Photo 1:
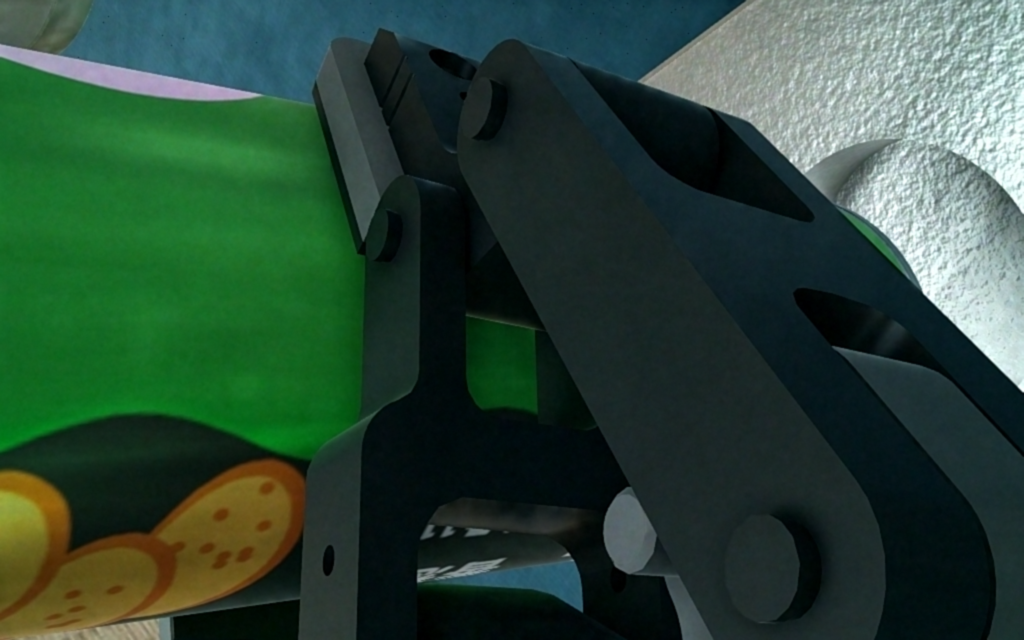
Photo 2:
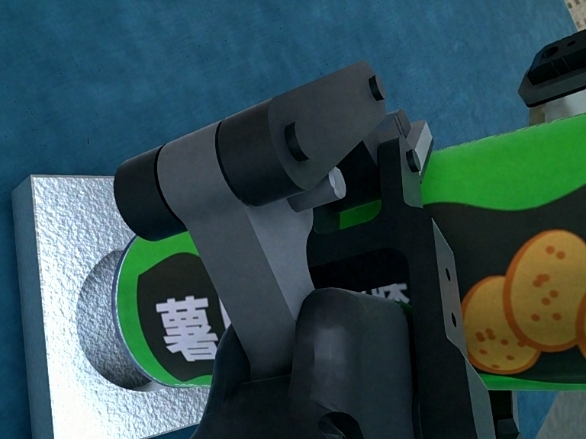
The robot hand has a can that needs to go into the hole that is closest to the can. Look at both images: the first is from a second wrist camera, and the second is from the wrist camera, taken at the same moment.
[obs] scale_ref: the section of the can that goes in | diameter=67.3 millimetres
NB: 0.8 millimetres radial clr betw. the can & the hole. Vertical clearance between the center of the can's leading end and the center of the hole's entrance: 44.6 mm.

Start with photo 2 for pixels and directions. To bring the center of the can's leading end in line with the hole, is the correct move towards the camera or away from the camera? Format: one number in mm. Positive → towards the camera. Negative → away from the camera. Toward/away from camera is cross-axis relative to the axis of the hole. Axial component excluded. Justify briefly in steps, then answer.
Photo 2: leading end at (183, 300), hole at (150, 314)
Photo 1: leading end at (781, 362), hole at (890, 290)
Let g be the gap along the axis, d the offset away from photo 2's camera, and s the offset downward in photo 2
s ≈ -3.7 mm
In photo 2 it looks 13.1 mm out along the axis: 0.43 g + 0.9 d + 0.01 s = 13.1
In photo 1 it looks 6.8 mm across the axis (down is positive): -1.0 d - 0.08 s = 6.8
Solving: g = 44.2 mm, d = -6.5 mm
Answer: -6.5

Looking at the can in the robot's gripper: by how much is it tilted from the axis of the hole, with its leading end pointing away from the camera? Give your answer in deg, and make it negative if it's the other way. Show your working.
If it were straight, the can would be seen about 28° from end-on
It's seen about 42° from end-on
Its rear end leans 42 - 28 = 14° away from the camera, so its leading end points towards the camera
Answer: -14

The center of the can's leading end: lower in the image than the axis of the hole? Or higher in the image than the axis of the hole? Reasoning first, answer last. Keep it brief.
Leading end at (183, 300), hole at (150, 314)
Gap along the axis ≈ 44.6 mm
Pushed straight in, it lands at (136, 308)
Its miss has a component of 8.0 px up in the image
Scale that way ≈ 2.18 px/mm
Offset = 8.0 / 2.18 = 3.7 mm
Answer: higher
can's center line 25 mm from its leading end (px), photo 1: (700, 360)
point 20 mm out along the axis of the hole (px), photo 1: (845, 305)
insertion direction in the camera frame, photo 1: [0.72, -0.18, 0.67]
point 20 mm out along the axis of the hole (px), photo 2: (170, 311)
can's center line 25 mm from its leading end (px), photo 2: (228, 294)
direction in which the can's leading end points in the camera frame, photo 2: [-0.79, 0.17, 0.59]
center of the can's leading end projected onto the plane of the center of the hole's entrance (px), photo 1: (888, 322)

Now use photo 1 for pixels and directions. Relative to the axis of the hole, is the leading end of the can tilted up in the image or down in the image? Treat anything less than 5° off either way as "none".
down

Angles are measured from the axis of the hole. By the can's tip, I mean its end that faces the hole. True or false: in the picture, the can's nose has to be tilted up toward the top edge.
True
